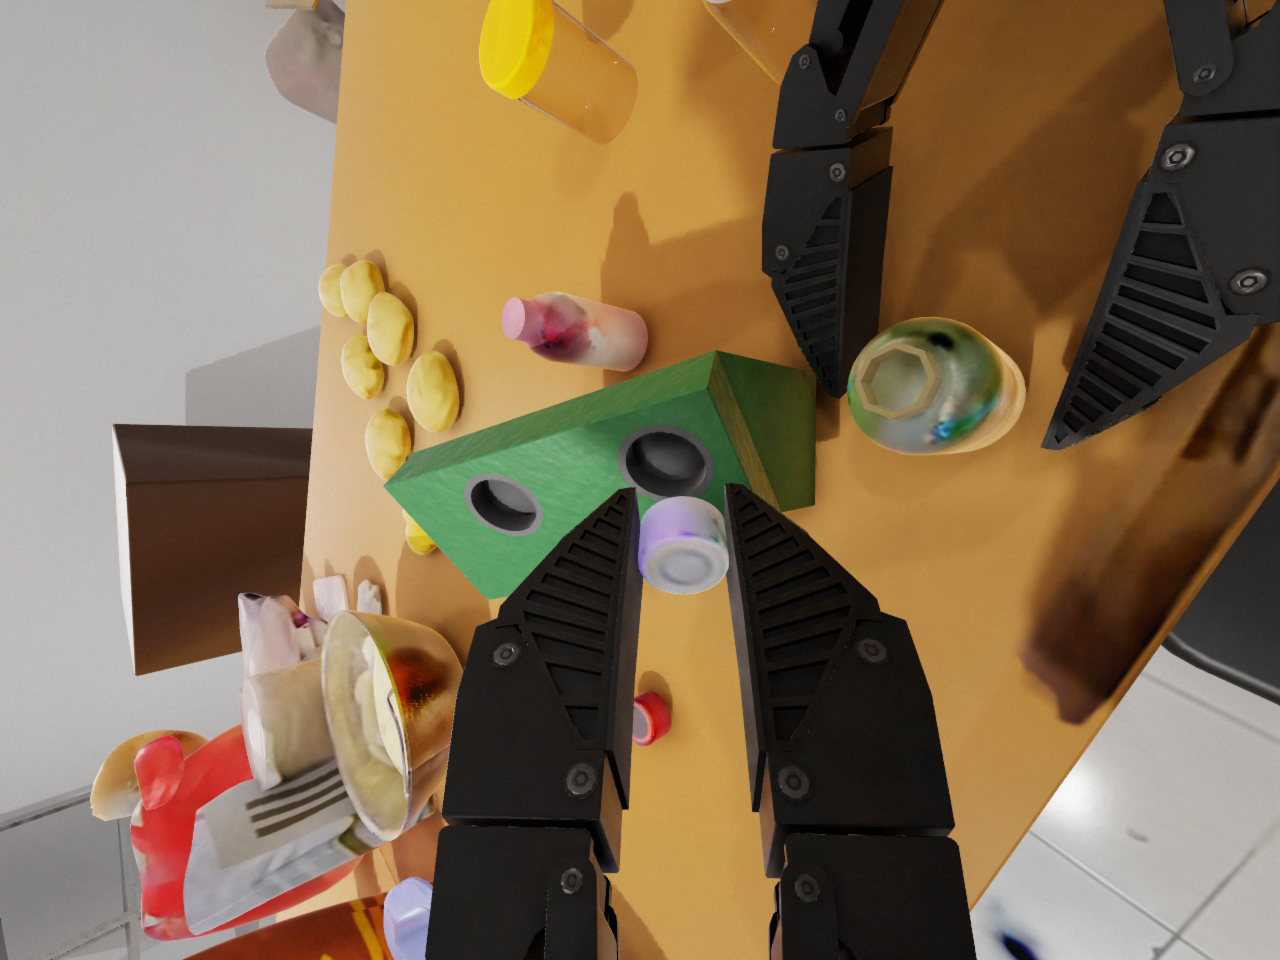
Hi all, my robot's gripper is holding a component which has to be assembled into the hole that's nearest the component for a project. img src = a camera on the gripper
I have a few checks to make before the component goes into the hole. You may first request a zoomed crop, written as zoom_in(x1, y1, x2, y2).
zoom_in(570, 360, 840, 630)
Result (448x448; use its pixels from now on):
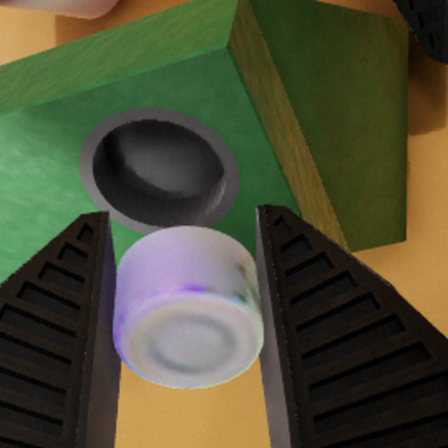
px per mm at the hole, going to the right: 5.3

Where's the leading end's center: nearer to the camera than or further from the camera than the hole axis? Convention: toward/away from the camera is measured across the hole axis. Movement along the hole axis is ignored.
nearer

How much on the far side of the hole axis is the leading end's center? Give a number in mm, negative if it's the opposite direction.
-2.0

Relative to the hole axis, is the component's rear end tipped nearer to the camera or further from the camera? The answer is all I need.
nearer

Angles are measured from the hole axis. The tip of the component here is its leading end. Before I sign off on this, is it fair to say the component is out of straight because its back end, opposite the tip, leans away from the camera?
No
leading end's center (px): (186, 274)

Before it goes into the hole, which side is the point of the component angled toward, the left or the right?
It's angled toward the left.

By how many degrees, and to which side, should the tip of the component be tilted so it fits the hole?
9.3° to the right
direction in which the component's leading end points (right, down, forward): [0.05, -0.62, 0.78]

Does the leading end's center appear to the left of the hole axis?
no
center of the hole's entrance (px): (157, 176)
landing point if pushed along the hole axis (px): (207, 179)
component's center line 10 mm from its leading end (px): (187, 318)
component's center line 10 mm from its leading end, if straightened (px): (176, 318)
